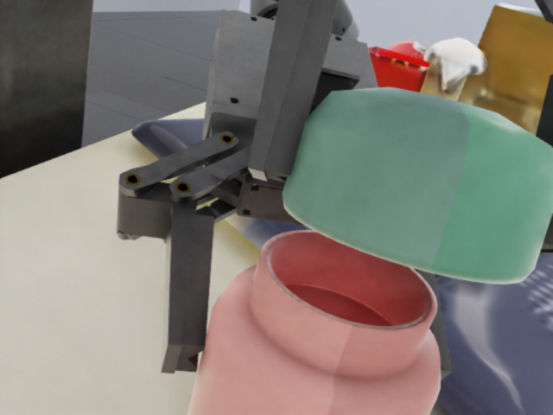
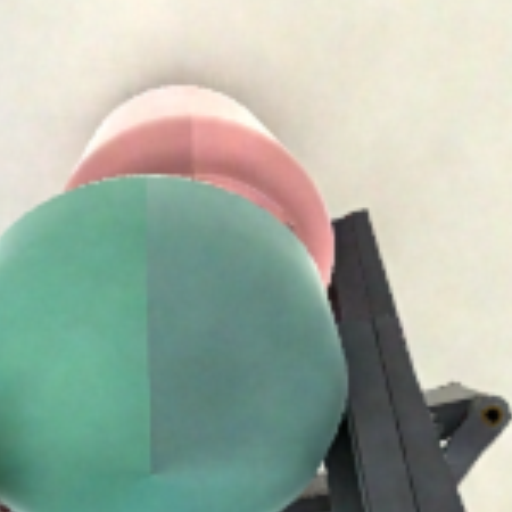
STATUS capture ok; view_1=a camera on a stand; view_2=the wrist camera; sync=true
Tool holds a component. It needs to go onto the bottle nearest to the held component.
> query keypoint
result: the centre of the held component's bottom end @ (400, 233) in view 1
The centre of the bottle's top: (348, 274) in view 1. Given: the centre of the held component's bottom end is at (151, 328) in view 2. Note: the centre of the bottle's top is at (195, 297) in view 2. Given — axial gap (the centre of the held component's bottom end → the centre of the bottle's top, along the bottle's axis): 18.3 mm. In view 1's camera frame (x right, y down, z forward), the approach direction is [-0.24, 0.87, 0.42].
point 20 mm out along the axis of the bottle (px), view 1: (368, 219)
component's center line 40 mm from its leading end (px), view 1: (442, 100)
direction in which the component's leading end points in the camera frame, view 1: [-0.24, 0.94, 0.22]
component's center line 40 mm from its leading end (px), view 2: (152, 470)
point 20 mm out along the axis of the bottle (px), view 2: (199, 331)
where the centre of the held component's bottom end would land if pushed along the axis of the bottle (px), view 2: (152, 296)
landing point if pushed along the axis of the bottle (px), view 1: (380, 282)

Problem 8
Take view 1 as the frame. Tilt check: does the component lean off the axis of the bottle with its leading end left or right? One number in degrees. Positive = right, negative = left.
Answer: 4

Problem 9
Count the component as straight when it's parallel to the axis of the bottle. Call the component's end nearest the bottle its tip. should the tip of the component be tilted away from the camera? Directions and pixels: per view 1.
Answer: yes

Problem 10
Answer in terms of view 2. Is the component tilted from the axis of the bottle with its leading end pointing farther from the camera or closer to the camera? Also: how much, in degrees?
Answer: closer, 12°
